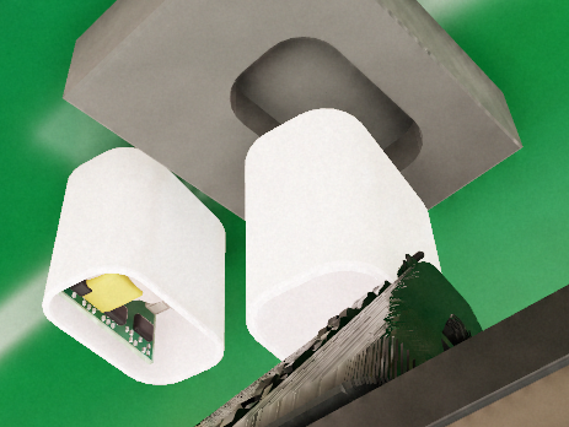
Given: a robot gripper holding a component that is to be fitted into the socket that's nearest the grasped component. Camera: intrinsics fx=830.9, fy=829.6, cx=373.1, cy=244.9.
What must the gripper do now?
Twist the component 10° anticlockwise, as seen from its rear end. Move the component 6 mm toward the viewer. Then push it straight in.

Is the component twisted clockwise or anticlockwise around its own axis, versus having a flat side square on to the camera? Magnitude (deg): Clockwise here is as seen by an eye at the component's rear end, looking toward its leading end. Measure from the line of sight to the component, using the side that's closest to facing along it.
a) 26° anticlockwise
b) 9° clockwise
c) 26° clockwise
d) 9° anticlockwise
a

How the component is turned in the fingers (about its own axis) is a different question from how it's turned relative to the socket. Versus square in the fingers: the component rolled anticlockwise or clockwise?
Clockwise
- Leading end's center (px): (340, 190)
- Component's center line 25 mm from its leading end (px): (351, 277)
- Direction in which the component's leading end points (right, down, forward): [-0.11, -0.72, 0.69]
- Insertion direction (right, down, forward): [-0.11, -0.72, 0.69]
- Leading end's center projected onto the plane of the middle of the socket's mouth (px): (334, 143)
